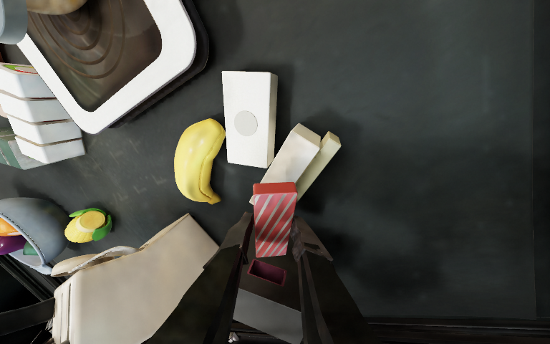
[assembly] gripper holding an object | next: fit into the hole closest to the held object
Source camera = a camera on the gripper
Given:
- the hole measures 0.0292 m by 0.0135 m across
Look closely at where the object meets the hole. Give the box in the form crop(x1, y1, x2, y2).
crop(150, 120, 350, 320)
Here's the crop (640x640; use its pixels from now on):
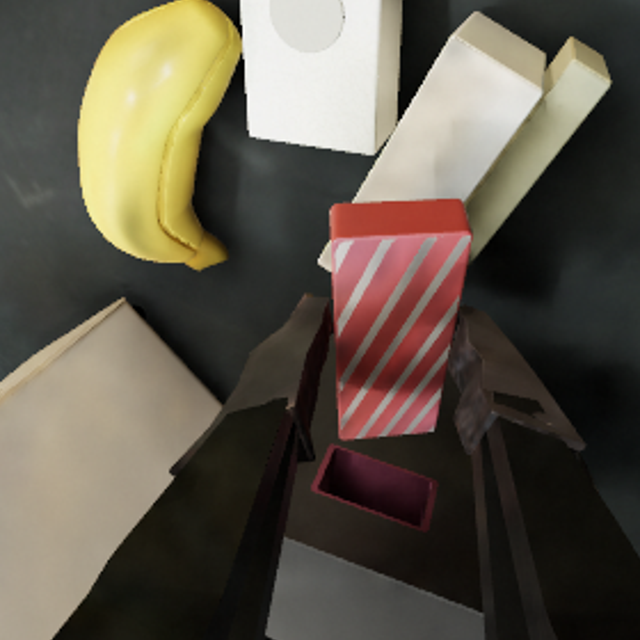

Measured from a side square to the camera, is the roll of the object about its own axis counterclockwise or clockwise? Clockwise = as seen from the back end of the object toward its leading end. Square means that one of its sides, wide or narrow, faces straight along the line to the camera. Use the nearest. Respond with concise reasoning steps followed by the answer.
Across its leading end, its midline runs from (338, 423) to (432, 415)
Square to the camera, that would run from (339, 415) to (433, 422)
So it's rolled about 10° counterclockwise
Answer: Counterclockwise

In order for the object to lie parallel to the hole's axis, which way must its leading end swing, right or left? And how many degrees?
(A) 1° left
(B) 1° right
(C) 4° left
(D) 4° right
C

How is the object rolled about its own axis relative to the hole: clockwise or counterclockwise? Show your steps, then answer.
Across its leading end, its midline runs from (338, 423) to (432, 415)
Matched to the hole, that would run from (341, 405) to (431, 433)
So it's rolled about 23° counterclockwise
Answer: Counterclockwise

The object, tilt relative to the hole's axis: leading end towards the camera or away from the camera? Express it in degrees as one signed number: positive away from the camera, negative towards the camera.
+14

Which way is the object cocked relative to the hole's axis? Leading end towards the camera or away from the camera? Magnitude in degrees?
Away, 14°

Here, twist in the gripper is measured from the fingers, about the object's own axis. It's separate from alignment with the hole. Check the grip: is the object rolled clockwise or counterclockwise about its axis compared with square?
Counterclockwise

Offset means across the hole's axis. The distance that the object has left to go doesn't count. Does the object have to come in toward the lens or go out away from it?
in

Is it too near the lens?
No
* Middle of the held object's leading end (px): (386, 419)
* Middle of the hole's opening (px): (376, 485)
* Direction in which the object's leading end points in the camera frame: [-0.05, 0.77, 0.64]
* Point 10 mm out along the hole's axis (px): (381, 461)

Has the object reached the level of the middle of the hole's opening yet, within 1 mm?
No
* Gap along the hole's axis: 20.9 mm
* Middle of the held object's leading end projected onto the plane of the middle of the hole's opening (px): (375, 470)
